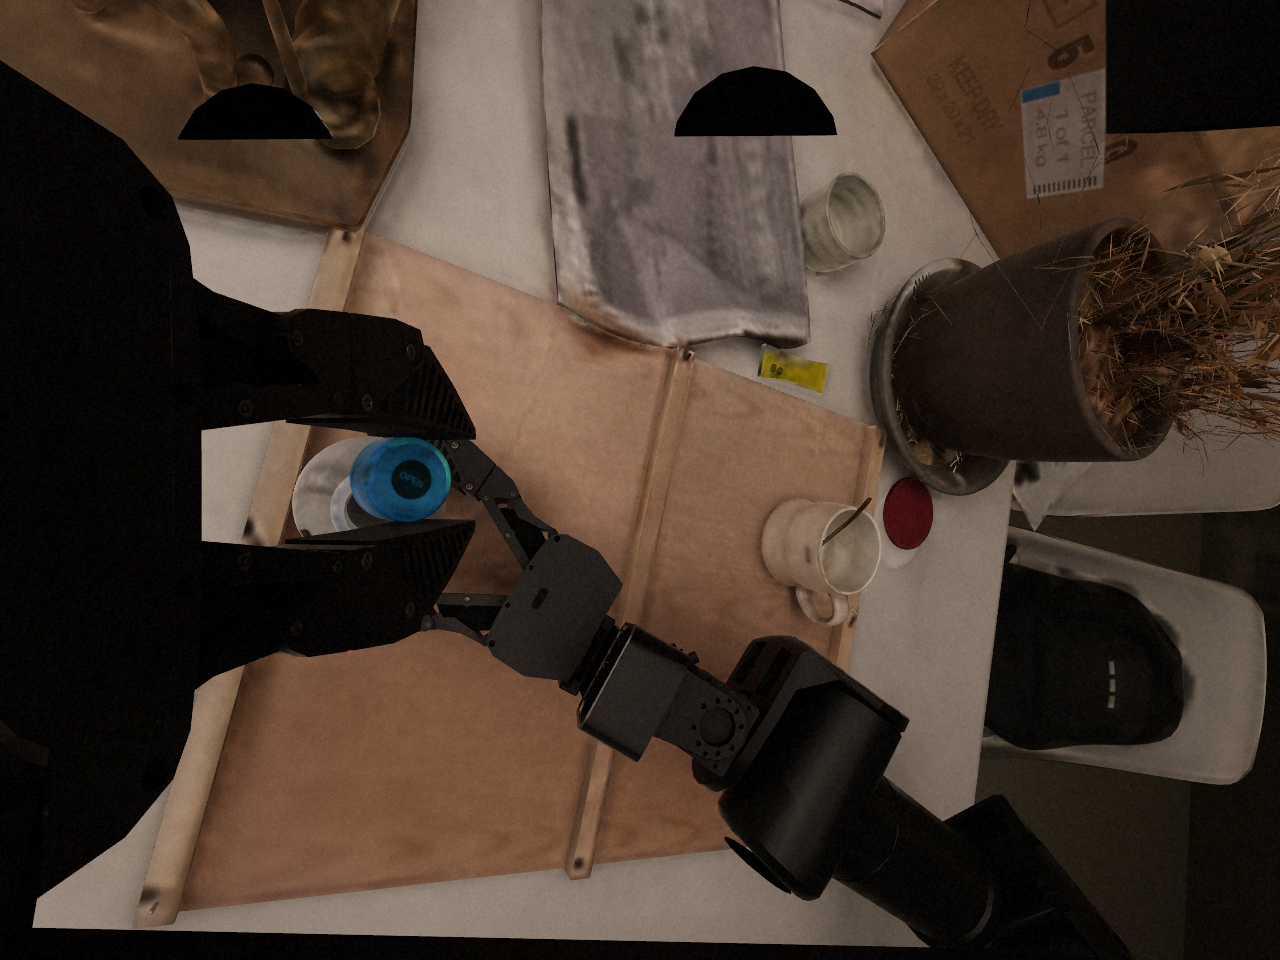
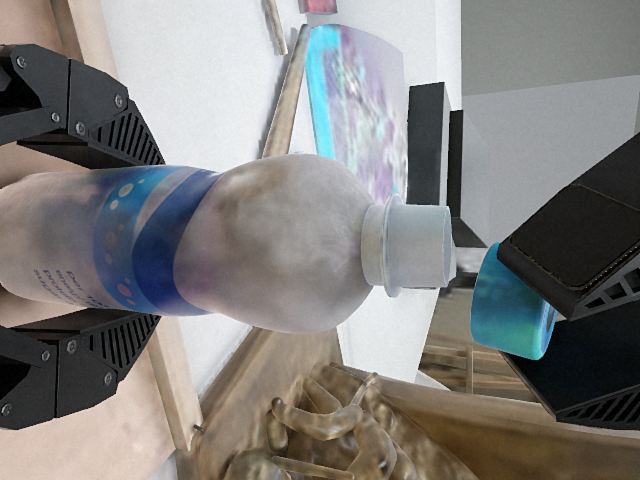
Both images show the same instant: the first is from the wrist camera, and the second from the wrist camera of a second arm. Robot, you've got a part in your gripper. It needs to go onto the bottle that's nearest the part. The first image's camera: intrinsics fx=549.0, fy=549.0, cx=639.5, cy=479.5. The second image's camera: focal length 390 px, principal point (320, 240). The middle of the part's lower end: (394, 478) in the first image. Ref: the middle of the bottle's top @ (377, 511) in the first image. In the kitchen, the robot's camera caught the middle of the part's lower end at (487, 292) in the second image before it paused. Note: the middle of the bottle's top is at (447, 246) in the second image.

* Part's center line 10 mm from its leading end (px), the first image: (404, 479)
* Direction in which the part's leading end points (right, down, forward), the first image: [-0.69, -0.02, 0.72]
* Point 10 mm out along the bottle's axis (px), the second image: (482, 247)
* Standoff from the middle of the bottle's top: 12 mm
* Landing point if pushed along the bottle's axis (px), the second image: (447, 289)
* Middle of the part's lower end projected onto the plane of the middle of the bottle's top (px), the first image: (391, 478)

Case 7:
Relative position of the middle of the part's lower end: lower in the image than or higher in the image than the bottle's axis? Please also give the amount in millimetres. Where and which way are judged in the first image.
13 mm higher

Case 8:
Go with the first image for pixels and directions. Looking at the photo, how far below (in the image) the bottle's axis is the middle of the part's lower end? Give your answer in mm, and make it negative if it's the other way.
-13

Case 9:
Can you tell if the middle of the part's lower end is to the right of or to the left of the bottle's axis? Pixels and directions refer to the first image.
Right

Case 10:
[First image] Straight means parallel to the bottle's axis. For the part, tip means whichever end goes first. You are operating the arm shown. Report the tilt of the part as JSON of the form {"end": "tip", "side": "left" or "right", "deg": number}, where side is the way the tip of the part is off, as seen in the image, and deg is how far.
{"end": "tip", "side": "left", "deg": 16}

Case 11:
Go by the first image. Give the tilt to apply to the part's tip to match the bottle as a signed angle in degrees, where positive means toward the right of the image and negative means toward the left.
+16°
